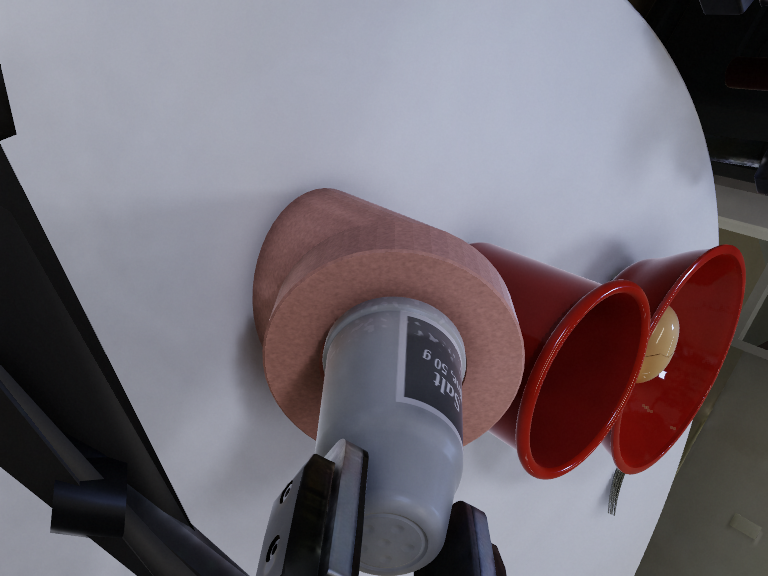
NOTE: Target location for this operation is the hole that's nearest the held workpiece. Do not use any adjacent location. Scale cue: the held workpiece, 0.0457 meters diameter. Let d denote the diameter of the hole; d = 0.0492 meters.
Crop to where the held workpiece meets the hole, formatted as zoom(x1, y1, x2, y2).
zoom(200, 116, 660, 576)
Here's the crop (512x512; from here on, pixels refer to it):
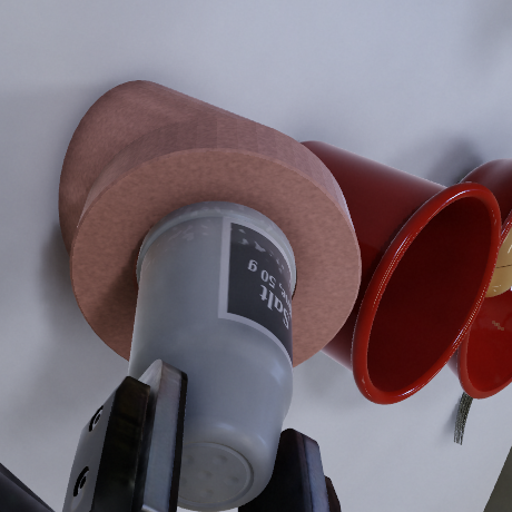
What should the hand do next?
Shift the held workpiece 6 mm further from the camera. Then guide it straight in.
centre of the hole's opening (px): [214, 279]
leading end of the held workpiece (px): [216, 266]
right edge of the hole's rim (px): [297, 281]
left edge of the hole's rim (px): [132, 278]
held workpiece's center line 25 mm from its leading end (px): [213, 322]
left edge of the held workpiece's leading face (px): [138, 263]
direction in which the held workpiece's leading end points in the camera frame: [0.05, -0.49, 0.87]
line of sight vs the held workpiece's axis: 36°
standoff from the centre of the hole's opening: 2 mm
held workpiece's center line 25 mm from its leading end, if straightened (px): [215, 322]
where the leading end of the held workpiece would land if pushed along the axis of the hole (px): [216, 263]
